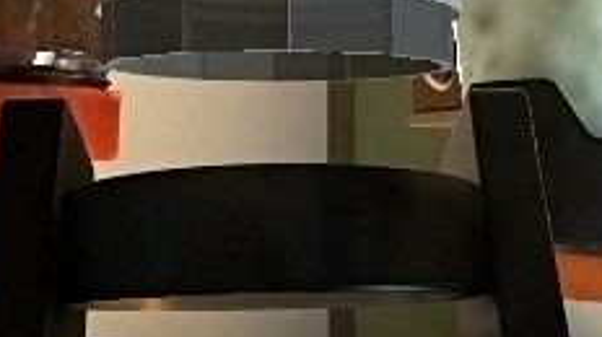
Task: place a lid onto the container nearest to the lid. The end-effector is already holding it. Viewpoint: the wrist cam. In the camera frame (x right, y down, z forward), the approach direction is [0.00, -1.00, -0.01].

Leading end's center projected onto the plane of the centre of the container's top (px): (275, 65)

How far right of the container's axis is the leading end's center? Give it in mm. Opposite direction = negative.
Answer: -0.5

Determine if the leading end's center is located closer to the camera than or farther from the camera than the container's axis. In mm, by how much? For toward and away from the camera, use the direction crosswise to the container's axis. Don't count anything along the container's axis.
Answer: Hard to tell from this view: somewhere between 16.0 mm closer and 0.0 mm. I'd look again from closer, or from another side.
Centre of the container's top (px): (279, 68)

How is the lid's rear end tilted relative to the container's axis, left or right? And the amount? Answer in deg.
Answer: Right, 1°
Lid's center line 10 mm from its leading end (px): (277, 281)
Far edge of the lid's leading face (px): (276, 223)
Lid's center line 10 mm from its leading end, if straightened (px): (276, 281)
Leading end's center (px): (276, 199)
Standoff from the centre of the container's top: 16.4 mm
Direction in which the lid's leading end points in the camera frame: [-0.03, -0.98, 0.18]

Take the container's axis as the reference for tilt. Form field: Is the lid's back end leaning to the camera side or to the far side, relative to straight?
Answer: The back end leans 11° to the camera side.

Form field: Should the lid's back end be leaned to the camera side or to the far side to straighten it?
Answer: The back end should be leaned 11° to the far side.
